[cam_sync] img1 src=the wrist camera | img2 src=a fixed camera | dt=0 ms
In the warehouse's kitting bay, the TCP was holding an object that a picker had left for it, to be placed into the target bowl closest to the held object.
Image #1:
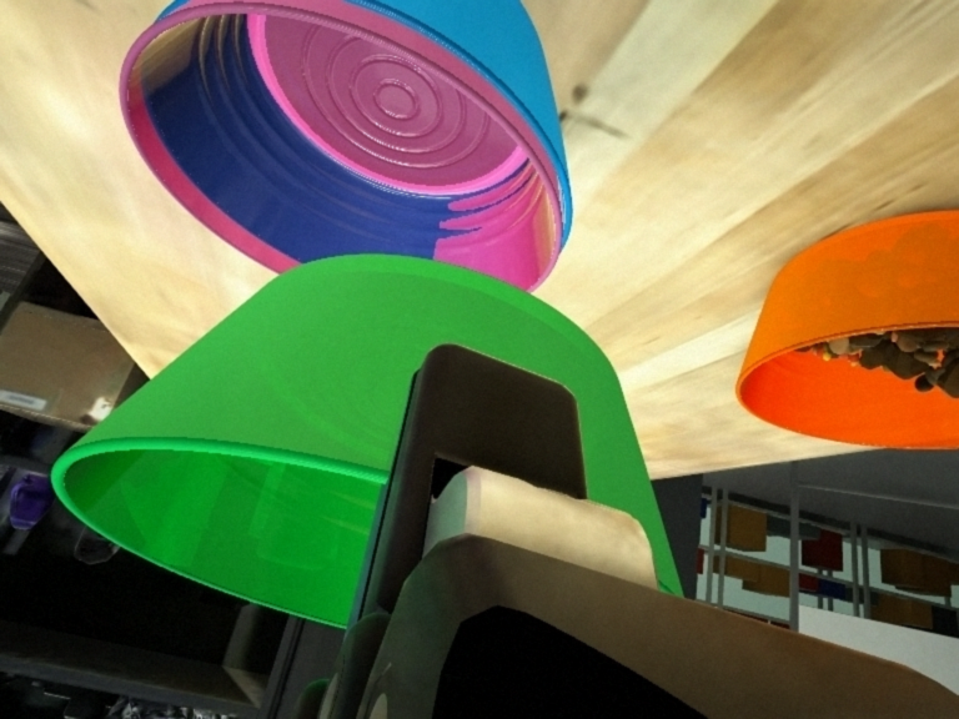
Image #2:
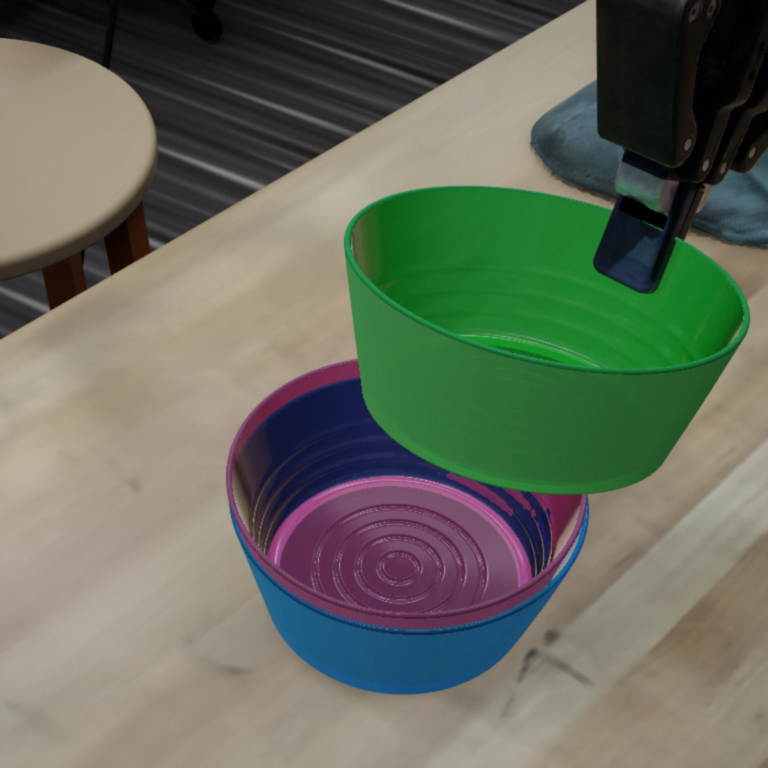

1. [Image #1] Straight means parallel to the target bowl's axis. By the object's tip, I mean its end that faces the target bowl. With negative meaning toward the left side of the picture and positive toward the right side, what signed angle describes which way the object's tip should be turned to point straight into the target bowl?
-3°
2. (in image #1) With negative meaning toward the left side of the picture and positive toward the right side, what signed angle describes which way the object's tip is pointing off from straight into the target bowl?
+3°
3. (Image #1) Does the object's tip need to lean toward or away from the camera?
It needs to lean toward the camera.
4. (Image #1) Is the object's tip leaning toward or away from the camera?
It's leaning away from the camera.
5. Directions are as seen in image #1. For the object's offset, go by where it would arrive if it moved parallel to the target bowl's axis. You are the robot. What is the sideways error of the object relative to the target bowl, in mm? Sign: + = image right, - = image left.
+34 mm
